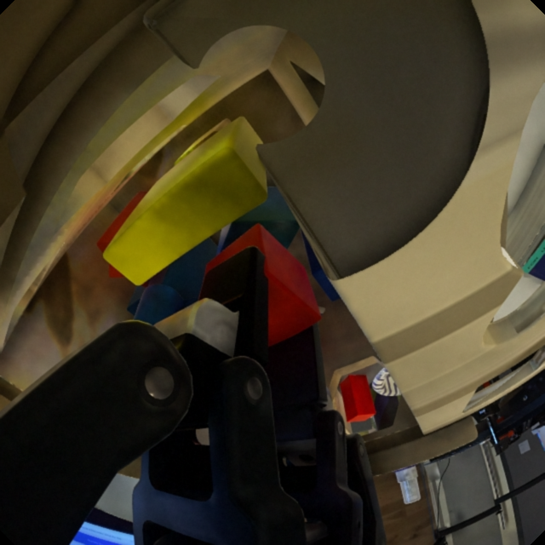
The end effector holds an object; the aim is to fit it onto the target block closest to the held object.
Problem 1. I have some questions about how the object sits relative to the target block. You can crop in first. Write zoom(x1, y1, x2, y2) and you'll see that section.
zoom(180, 160, 360, 340)
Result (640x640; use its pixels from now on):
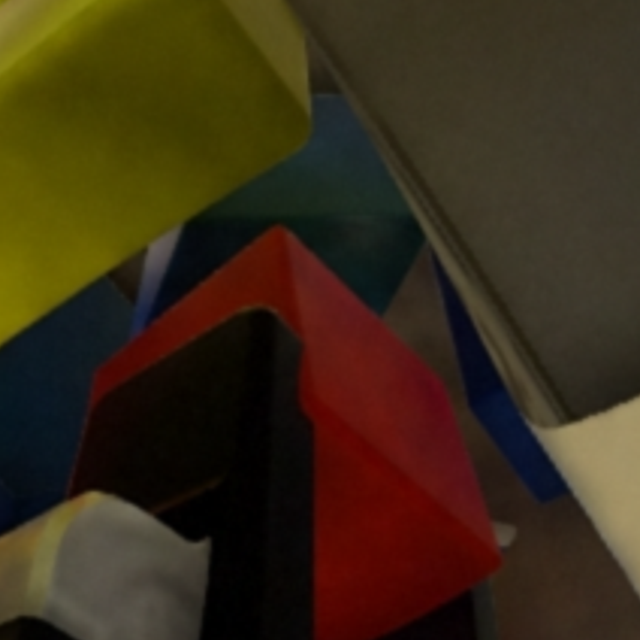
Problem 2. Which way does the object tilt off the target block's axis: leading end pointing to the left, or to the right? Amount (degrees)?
Right, 1°
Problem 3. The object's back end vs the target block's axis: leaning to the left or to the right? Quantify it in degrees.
Left, 1°
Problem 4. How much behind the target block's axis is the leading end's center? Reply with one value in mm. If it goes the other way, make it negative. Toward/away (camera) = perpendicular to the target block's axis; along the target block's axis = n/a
-0.3
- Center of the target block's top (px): (268, 313)
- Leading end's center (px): (268, 375)
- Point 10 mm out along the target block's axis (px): (268, 362)
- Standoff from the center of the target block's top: 12.9 mm
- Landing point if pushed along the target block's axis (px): (268, 311)
